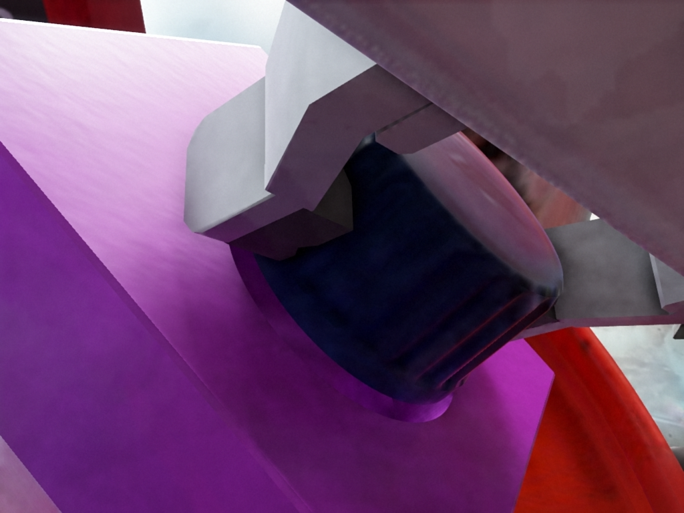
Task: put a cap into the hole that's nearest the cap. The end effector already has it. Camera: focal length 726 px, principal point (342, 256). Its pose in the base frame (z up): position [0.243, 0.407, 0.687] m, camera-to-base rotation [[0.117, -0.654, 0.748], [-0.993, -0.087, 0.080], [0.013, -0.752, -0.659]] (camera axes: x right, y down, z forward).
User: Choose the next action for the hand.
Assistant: It's lined up and straight, so slide it straight in.
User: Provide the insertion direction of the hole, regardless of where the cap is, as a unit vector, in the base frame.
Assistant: [-0.18, 0.63, -0.76]
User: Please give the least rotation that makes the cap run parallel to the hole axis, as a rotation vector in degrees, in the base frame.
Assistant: [-1, 0, 0]
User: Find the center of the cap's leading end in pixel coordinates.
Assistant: (356, 282)
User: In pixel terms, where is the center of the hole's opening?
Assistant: (348, 292)
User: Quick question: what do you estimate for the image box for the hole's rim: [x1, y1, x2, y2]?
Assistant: [227, 182, 454, 422]
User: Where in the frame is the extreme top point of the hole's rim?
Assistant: (248, 184)
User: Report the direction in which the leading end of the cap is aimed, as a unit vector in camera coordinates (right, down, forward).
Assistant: [-0.66, 0.62, 0.41]
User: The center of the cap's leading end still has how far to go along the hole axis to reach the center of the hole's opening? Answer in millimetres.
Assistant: 2 mm
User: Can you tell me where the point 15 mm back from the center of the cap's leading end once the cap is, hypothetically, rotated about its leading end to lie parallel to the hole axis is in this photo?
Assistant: (417, 225)
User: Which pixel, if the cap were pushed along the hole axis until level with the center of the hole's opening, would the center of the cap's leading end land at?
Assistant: (347, 290)
